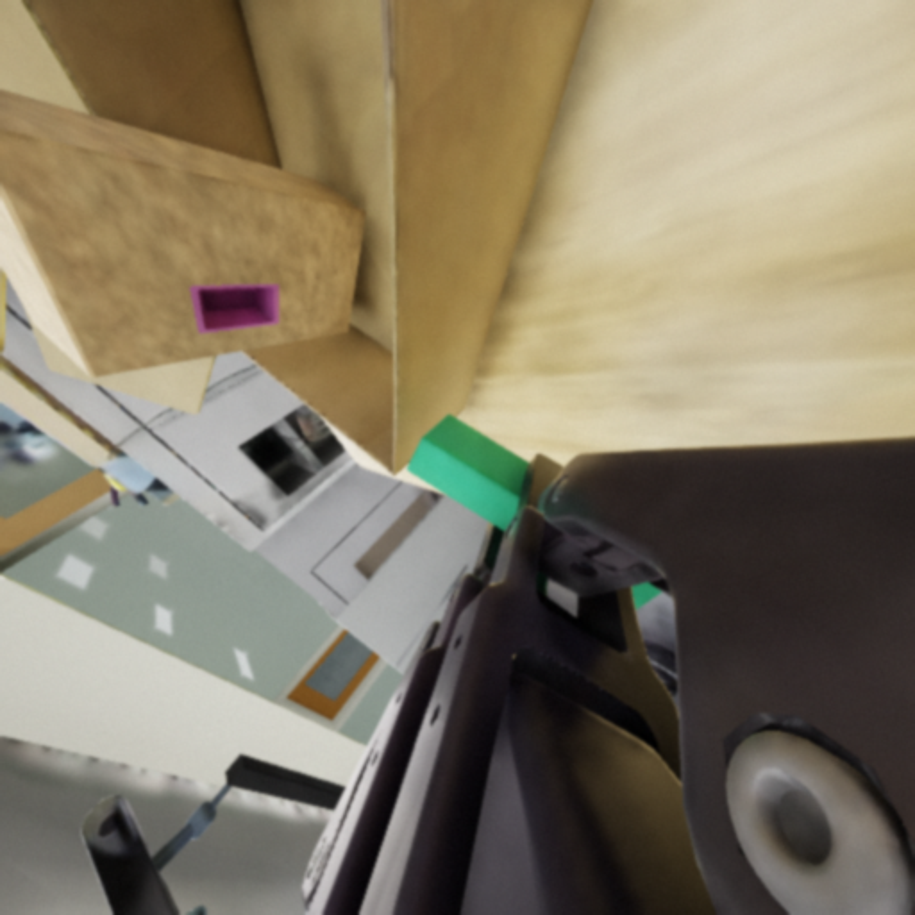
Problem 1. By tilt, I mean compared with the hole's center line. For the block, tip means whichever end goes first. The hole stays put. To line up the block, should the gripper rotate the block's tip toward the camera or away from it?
Rotate the tip 7° away from the camera.
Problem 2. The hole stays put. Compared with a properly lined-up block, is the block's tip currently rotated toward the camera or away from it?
The tip is rotated 7° toward the camera.
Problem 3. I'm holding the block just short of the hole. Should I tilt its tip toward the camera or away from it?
Away from the camera.
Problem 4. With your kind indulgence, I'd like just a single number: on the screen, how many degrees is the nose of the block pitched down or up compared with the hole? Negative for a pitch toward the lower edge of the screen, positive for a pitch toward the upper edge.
-6°
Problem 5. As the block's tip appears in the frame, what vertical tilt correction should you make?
Tip tilted up
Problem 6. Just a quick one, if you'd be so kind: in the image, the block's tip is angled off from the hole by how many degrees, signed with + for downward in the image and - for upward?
+6°
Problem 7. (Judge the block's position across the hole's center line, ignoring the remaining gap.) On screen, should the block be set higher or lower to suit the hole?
lower
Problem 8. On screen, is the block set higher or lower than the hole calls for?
higher
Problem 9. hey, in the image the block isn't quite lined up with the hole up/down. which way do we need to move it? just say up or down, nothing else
down
